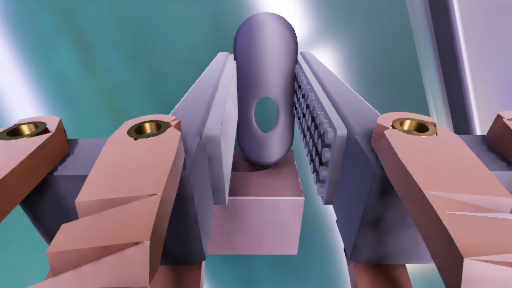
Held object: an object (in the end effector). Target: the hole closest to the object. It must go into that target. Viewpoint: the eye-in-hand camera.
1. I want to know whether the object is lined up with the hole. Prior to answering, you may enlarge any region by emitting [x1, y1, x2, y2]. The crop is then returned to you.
[120, 0, 370, 250]
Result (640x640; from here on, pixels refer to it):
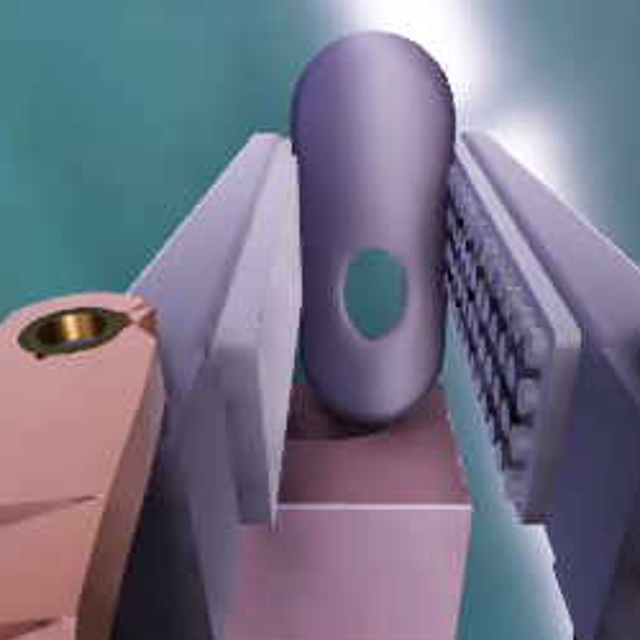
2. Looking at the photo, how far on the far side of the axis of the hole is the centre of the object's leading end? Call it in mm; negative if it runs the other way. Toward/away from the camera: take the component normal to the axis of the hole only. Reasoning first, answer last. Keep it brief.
Leading end at (372,417), hole at (319,426)
Gap along the axis ≈ 5.5 mm
Pushed straight in, it lands at (371,444)
Its miss has a component of 17.6 px closer to the camera
Scale that way ≈ 3.44 px/mm
Offset = 17.6 / 3.44 = 5.1 mm
=> -5.1
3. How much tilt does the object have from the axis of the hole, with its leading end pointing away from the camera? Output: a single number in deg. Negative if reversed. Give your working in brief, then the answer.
If it were straight, the object would be seen about 56° from end-on
It's seen about 66° from end-on
Its back end leans 66 - 56 = 10° farther from the camera, so its leading end points closer to the camera
=> -10
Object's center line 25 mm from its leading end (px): (372,266)
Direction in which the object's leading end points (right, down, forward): [0.01, 0.94, 0.34]
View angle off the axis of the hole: 55 degrees
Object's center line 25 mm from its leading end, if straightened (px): (376,275)
